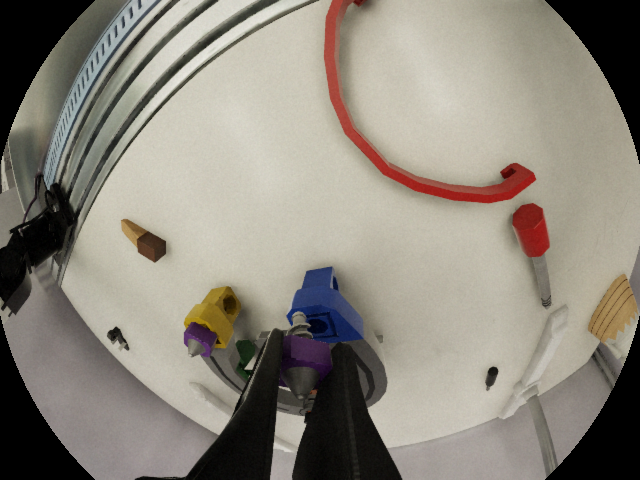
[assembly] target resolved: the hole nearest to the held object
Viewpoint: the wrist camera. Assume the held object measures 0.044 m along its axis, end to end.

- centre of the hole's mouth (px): (316, 327)
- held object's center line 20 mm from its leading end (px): (299, 347)
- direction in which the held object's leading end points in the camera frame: [-0.09, -0.42, 0.90]
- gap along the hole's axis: 7.4 mm
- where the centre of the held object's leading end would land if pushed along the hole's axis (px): (301, 304)
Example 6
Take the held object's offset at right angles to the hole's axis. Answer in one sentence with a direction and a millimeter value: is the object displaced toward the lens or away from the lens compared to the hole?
It is displaced 14.6 mm toward the lens.
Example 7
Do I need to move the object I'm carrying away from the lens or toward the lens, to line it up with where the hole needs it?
I need to move it away from the lens.
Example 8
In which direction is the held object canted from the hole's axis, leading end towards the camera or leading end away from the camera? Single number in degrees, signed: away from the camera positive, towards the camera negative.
3
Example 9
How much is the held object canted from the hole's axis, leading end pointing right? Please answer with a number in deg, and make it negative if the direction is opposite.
-11
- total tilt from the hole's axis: 11 degrees
